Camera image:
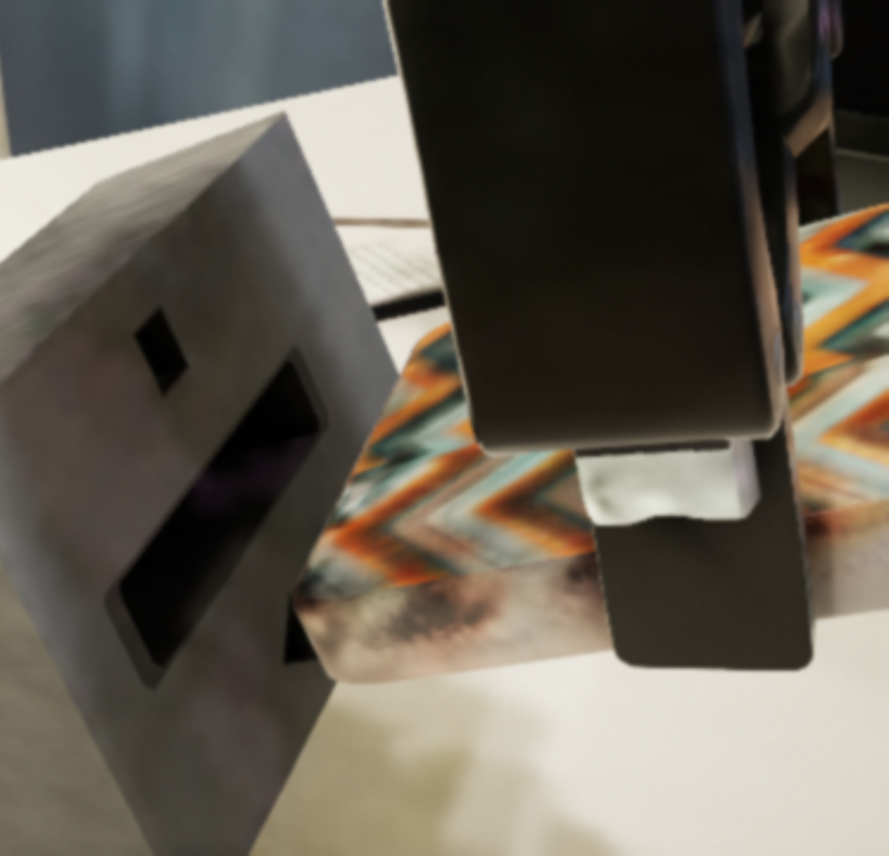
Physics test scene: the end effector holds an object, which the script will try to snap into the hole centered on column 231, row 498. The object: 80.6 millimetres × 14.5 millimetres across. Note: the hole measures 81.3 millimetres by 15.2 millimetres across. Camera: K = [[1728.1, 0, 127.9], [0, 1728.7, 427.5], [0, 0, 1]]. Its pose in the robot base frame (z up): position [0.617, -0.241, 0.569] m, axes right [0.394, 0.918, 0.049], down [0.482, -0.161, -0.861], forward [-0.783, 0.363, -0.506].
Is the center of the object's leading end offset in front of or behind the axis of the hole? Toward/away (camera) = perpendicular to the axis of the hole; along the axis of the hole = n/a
in front

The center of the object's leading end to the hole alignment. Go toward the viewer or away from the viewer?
away

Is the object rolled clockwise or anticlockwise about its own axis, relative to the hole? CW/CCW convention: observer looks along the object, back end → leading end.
anticlockwise

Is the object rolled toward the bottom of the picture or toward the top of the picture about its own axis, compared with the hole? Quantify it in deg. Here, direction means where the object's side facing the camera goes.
down, 5°

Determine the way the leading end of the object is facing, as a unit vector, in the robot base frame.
[-0.64, -0.59, -0.49]

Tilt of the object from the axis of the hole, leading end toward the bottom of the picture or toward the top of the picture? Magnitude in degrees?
up, 1°

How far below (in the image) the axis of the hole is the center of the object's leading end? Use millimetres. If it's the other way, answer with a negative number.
4

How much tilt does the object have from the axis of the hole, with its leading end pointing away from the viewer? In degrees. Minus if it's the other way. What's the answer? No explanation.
1

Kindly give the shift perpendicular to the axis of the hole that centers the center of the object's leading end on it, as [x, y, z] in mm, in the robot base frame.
[-8.0, 8.4, -0.2]
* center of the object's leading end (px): [374, 492]
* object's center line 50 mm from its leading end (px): [705, 421]
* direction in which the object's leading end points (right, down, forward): [-0.82, 0.21, 0.53]
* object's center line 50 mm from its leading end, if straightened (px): [704, 413]
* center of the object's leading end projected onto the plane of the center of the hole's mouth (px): [207, 532]
